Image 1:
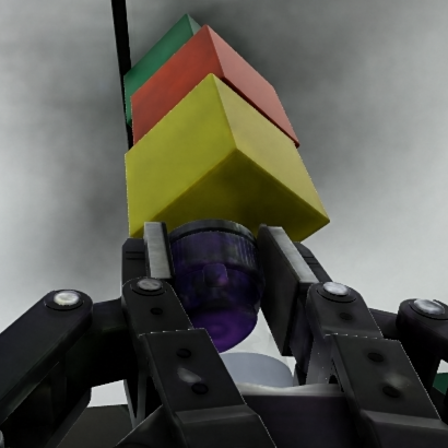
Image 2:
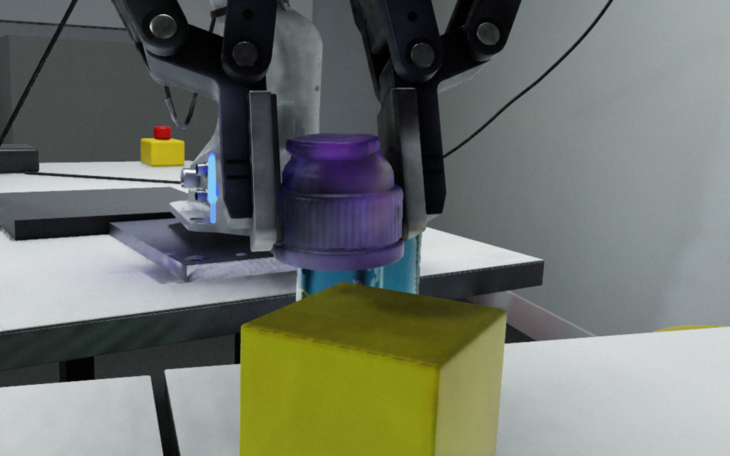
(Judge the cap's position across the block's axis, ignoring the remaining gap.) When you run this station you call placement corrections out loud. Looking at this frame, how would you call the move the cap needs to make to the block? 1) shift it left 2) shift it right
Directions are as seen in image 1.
2

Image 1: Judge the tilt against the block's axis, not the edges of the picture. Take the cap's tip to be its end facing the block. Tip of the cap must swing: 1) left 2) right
1

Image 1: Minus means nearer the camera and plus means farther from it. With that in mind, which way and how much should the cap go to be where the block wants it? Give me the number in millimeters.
+7.3 mm

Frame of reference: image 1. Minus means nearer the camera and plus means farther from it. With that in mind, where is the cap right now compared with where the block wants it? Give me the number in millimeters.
-7.3 mm

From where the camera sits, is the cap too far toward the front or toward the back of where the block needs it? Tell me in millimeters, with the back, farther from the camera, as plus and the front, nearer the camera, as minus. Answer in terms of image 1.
-7.3 mm
